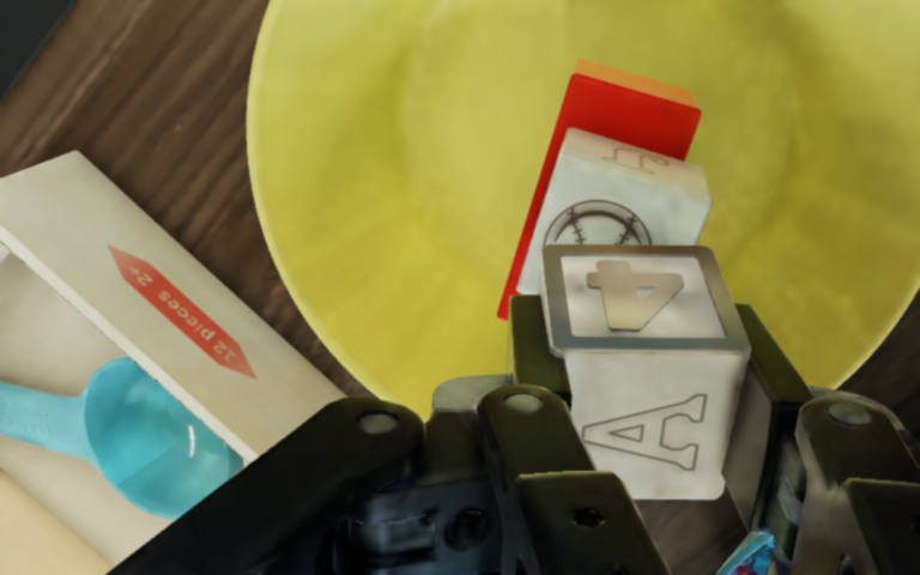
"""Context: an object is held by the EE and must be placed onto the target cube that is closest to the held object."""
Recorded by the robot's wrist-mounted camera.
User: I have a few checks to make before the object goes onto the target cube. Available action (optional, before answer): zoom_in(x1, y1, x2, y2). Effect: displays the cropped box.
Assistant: zoom_in(370, 100, 770, 500)
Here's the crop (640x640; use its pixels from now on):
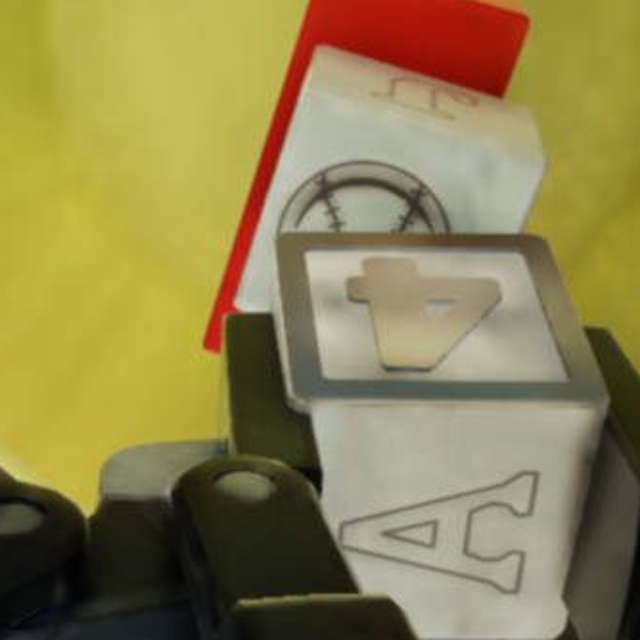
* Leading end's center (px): (397, 347)
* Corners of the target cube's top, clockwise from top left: (299, 86), (551, 163), (465, 386), (229, 310)
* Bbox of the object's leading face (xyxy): [261, 229, 546, 455]
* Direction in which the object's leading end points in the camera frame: [0.01, -0.53, 0.85]
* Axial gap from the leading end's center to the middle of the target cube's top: 16.6 mm
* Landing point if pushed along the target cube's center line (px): (399, 299)
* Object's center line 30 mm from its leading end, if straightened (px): (391, 460)

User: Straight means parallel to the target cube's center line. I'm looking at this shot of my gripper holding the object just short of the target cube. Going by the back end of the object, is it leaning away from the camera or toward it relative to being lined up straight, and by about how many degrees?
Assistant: Away from the camera, 13°

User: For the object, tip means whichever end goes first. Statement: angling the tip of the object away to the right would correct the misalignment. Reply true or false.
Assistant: true

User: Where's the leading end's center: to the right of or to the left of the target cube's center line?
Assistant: Right

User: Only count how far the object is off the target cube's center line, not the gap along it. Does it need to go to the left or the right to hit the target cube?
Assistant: left

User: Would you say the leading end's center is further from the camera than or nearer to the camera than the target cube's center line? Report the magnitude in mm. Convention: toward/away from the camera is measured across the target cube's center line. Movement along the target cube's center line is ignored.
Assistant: Further, 7.5 mm

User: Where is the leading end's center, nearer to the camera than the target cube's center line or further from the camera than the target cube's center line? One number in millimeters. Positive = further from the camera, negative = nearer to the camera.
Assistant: 7.5

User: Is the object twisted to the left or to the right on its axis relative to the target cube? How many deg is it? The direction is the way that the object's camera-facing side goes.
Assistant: Left, 14 degrees

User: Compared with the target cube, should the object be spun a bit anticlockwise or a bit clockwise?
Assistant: clockwise

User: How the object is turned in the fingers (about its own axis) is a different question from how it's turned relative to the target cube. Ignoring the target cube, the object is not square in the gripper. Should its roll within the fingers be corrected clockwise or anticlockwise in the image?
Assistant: Clockwise

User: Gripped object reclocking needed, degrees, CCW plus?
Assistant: -3°
